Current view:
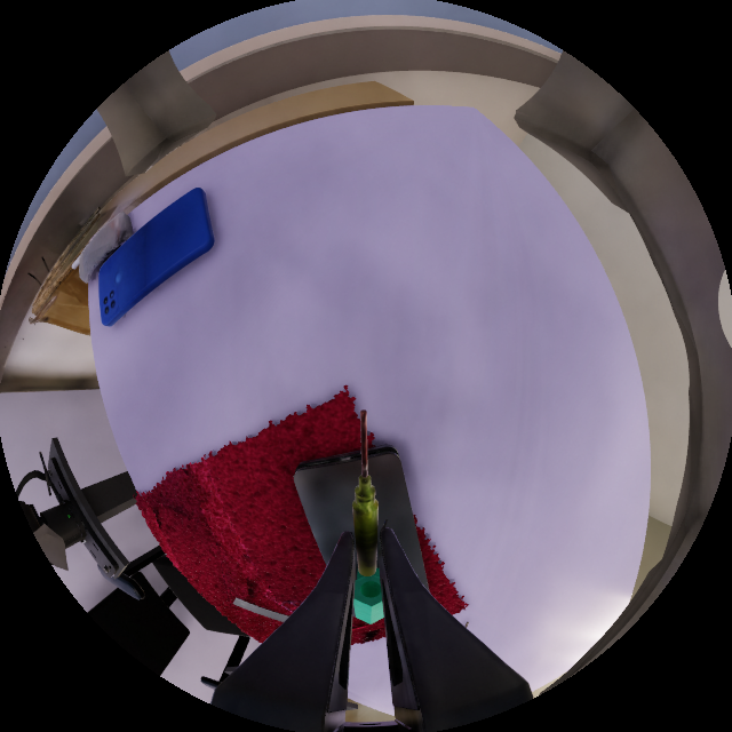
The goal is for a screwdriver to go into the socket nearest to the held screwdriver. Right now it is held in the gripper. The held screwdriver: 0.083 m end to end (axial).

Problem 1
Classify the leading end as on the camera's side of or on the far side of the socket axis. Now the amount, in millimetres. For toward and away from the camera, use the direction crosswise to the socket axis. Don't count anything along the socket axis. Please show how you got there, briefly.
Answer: Leading end at [367, 570], socket at [370, 589]
Gap along the axis ≈ 21.6 mm
Pushed straight in, it lands at [367, 586]
Its miss has a component of 3.4 px away from the camera
Scale that way ≈ 1.62 px/mm
Offset = 3.4 / 1.62 = 2.1 mm
Final answer: 2.1 mm to the far side
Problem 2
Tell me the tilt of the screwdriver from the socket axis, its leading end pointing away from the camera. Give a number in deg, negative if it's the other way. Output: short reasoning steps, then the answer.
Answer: If it were straight, the screwdriver would be seen about 25° from end-on
It's seen about 29° from end-on
Its back end leans 29 - 25 = 4° away from the camera, so its leading end points towards the camera
Final answer: -4
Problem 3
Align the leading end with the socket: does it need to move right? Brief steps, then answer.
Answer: Leading end at [367, 570], socket at [370, 589]
Gap along the axis ≈ 21.6 mm
Pushed straight in, it lands at [367, 586]
Its miss has a component of 3.3 px left
Scale that way ≈ 1.98 px/mm
Offset = 3.3 / 1.98 = 1.7 mm
Final answer: yes
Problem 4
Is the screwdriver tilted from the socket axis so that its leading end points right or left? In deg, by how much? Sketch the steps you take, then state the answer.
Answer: Leading end at [367, 570]
50 mm back along its center line: [365, 498]
If it were straight, that would be at [366, 505]
The difference has a component of 1.7 px left
At about 3.1 px/mm, that's 1.7 / 3.1 = 0.5 mm
Its back end leans asin(0.5 / 50) = 1° that way, so its leading end points right
Final answer: 1° right
